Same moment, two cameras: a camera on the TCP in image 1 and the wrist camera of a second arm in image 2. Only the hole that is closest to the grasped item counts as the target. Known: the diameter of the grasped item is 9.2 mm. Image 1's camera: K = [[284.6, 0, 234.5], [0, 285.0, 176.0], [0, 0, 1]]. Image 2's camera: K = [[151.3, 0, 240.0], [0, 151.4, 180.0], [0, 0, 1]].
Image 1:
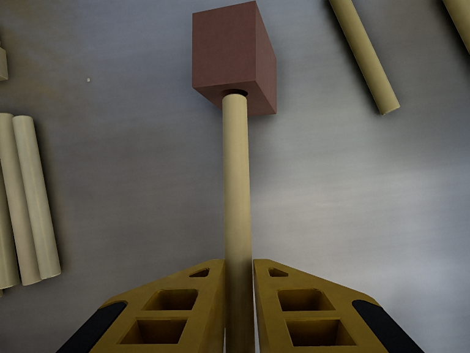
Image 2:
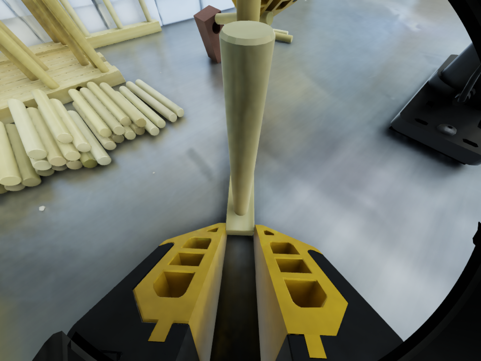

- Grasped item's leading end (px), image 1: [234, 99]
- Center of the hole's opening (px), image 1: [233, 93]
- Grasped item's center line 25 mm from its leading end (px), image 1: [235, 163]
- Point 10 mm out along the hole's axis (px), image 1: [233, 118]
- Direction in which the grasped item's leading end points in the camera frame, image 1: [-0.02, -0.97, 0.23]
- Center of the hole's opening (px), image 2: [216, 27]
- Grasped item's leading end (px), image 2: [217, 18]
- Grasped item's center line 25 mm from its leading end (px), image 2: [229, 18]
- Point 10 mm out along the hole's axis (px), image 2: [220, 30]
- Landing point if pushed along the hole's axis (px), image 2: [215, 17]
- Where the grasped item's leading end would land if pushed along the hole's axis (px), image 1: [234, 86]

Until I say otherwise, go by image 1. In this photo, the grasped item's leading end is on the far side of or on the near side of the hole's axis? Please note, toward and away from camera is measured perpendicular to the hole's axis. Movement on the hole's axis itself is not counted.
Near side

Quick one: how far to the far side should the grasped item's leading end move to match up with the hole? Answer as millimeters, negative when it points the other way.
8.8

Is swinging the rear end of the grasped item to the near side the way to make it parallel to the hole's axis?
No

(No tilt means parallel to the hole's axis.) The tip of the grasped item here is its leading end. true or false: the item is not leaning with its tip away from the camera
false

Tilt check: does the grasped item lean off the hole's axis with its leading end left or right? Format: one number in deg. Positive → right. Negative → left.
-1

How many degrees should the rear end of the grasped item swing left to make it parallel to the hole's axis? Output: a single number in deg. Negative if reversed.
1
